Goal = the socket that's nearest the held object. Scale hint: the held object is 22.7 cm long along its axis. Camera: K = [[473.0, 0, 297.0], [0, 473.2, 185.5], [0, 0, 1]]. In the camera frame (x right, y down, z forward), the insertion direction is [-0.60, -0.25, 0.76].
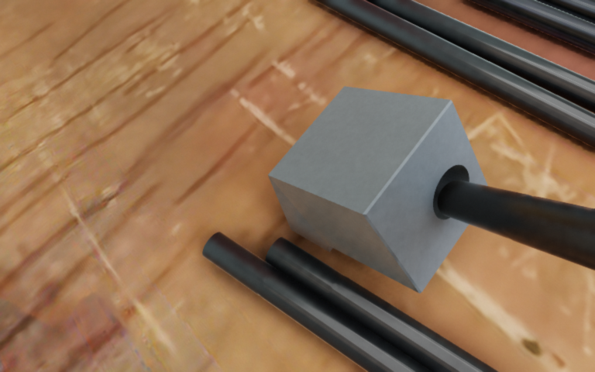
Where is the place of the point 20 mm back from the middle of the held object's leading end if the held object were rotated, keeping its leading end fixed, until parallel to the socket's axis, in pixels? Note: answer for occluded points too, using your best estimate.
[521, 219]
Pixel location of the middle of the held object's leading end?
[454, 198]
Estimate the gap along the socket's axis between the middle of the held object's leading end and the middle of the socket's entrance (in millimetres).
2.2
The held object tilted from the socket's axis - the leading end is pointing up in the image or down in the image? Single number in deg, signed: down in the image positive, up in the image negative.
1
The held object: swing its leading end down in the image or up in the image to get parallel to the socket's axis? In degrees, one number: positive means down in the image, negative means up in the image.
-1
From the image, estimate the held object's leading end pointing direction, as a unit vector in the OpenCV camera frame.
[-0.24, -0.14, 0.96]
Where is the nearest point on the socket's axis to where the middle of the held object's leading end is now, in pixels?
[458, 194]
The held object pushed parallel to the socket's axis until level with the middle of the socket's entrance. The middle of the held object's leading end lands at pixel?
[448, 196]
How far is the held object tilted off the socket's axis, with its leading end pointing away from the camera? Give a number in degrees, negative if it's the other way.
25
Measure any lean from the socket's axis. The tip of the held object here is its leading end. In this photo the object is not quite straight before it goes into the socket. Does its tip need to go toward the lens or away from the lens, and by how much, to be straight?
Toward the lens, 25°
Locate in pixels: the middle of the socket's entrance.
[451, 192]
